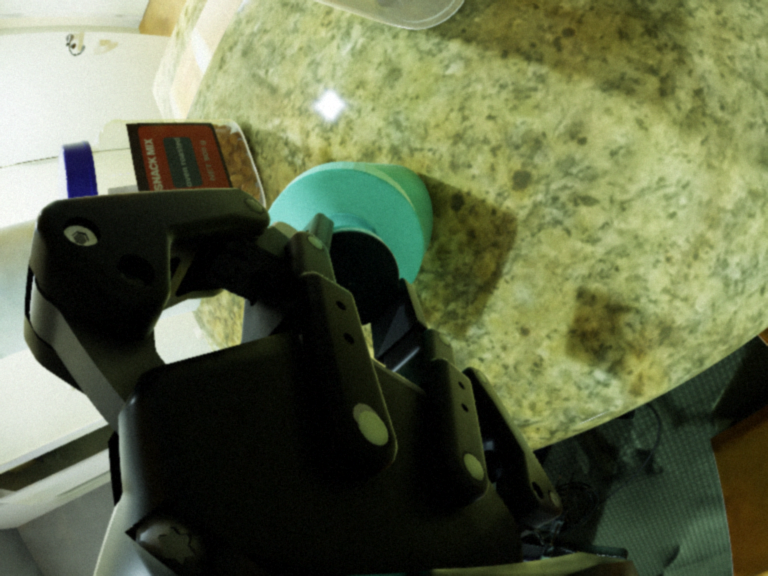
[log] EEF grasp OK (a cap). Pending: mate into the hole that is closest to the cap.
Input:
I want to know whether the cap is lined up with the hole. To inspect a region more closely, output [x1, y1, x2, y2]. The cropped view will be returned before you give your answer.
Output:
[260, 150, 450, 340]
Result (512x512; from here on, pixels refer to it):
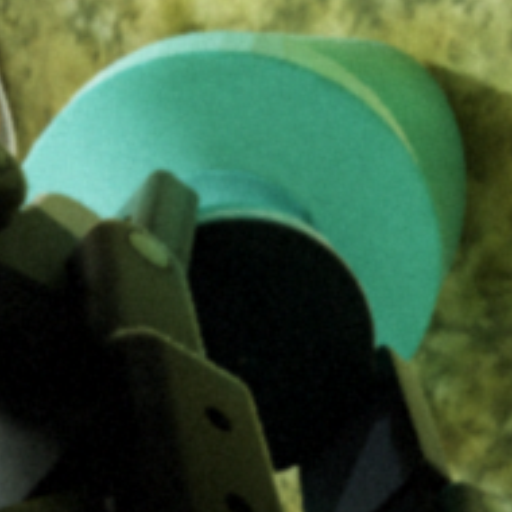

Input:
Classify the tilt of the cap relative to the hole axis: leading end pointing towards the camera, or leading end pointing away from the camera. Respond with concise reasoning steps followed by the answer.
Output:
Leading end at (231, 328)
10 mm back along its center line: (238, 349)
If it were straight, that would be at (228, 359)
The difference has a component of 10.8 px towards the camera
At about 5.91 px/mm, that's 10.8 / 5.91 = 1.8 mm
Its tail end leans asin(1.8 / 10) = 10° that way, so its leading end points away from the camera
So: away

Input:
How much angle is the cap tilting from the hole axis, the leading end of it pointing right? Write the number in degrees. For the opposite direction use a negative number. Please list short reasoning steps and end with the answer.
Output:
Leading end at (231, 328)
10 mm back along its center line: (238, 349)
If it were straight, that would be at (228, 359)
The difference has a component of 8.5 px right
At about 6.76 px/mm, that's 8.5 / 6.76 = 1.3 mm
Its tail end leans asin(1.3 / 10) = 7° that way, so its leading end points left
So: -7

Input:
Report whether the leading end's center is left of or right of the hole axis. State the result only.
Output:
right

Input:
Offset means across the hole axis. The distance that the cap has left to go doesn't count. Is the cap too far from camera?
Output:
No
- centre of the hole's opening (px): (219, 272)
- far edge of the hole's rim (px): (208, 365)
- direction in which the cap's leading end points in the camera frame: [-0.20, -0.35, 0.92]
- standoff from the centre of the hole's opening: 35.1 mm
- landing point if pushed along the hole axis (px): (240, 243)
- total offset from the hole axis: 7.2 mm
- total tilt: 13 deg
